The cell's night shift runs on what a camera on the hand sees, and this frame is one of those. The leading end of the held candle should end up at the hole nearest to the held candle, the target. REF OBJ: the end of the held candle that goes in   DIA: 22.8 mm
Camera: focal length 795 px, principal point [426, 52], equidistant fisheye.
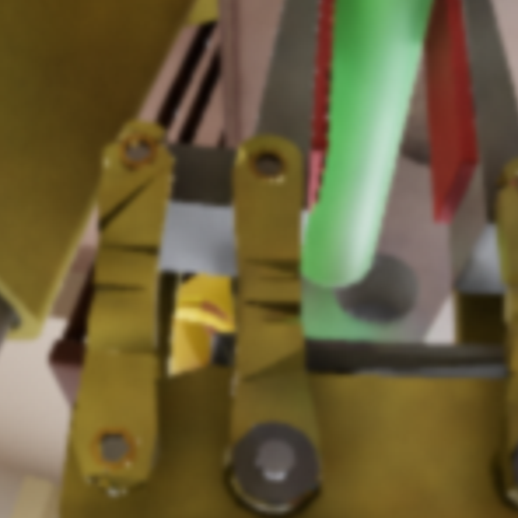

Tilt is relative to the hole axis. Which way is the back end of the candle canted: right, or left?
It's canted right.
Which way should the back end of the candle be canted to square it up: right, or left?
It should be canted left.
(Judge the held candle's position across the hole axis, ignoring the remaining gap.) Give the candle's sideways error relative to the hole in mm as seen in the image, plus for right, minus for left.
-13.7 mm
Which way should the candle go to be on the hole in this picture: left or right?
right
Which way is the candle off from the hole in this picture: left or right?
left
